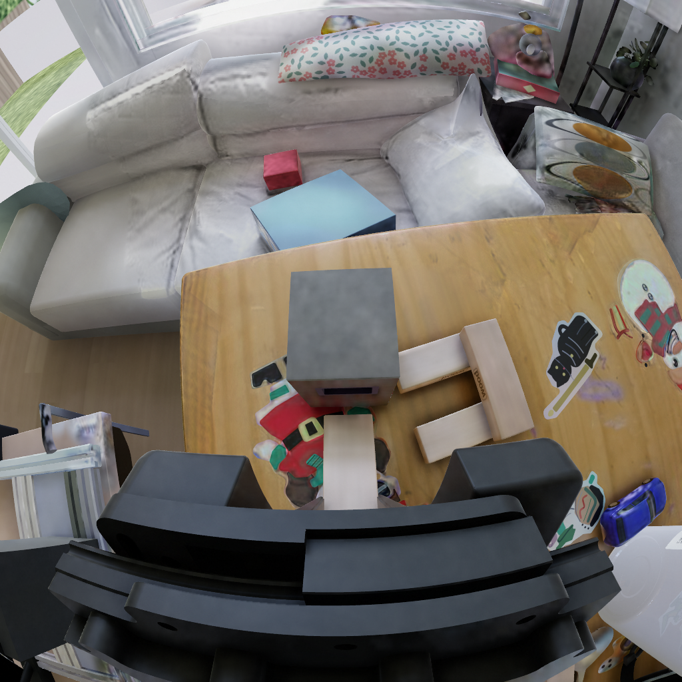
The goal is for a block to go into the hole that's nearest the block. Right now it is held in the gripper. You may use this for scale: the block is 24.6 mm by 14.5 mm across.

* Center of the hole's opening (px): (347, 391)
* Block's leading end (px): (348, 421)
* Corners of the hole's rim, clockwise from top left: (321, 388), (372, 387), (371, 393), (324, 394)
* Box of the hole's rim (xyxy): [321, 387, 372, 394]
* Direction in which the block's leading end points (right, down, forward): [-0.02, -0.73, 0.68]
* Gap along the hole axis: 15.6 mm
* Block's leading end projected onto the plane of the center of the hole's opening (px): (347, 392)

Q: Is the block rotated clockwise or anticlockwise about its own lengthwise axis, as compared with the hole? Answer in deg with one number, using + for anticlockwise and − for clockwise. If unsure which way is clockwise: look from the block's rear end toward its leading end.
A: -2

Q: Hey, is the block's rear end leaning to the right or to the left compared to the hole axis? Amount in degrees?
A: Right, 1°

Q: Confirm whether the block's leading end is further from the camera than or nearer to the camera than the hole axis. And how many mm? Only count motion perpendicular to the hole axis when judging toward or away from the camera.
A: Unclear from this view: somewhere between 1.0 mm nearer and 11.0 mm further. A closer look or another angle would help.

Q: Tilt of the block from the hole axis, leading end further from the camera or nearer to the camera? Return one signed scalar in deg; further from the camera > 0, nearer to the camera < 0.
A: +23

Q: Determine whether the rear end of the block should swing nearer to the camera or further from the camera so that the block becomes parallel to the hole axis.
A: Further
